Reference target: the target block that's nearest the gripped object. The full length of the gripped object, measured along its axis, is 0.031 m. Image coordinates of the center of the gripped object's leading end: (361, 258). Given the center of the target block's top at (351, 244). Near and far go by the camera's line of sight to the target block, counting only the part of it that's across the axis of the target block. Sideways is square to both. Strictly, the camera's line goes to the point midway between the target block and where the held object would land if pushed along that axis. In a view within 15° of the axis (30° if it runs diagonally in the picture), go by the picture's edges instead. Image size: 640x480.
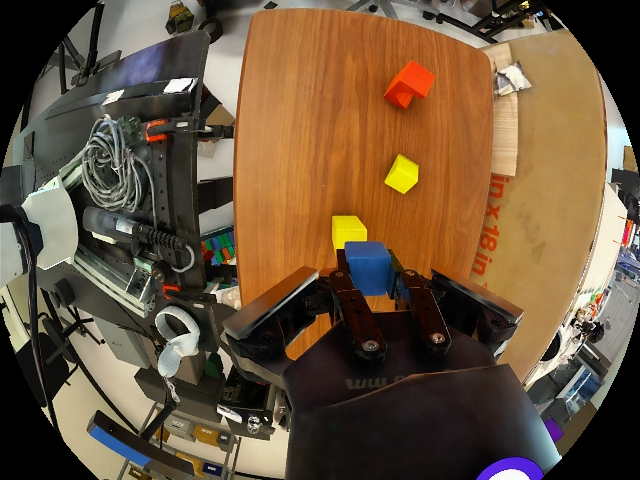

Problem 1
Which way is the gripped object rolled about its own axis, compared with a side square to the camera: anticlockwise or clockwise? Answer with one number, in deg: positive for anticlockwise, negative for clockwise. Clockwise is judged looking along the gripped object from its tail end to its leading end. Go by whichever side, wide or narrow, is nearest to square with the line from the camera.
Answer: -20
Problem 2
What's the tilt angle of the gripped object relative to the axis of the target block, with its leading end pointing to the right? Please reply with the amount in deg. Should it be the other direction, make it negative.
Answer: 4
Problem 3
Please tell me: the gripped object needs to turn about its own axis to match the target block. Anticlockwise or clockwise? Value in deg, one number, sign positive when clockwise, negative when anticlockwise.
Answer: -1
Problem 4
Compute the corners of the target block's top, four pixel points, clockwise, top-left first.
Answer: (336, 229), (367, 229), (365, 258), (335, 258)
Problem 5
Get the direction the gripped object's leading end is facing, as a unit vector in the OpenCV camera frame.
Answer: [0.04, -0.35, 0.94]
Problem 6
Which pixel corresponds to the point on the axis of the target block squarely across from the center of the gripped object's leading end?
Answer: (358, 259)
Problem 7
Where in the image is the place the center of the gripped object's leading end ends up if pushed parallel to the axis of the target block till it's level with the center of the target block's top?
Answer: (354, 243)
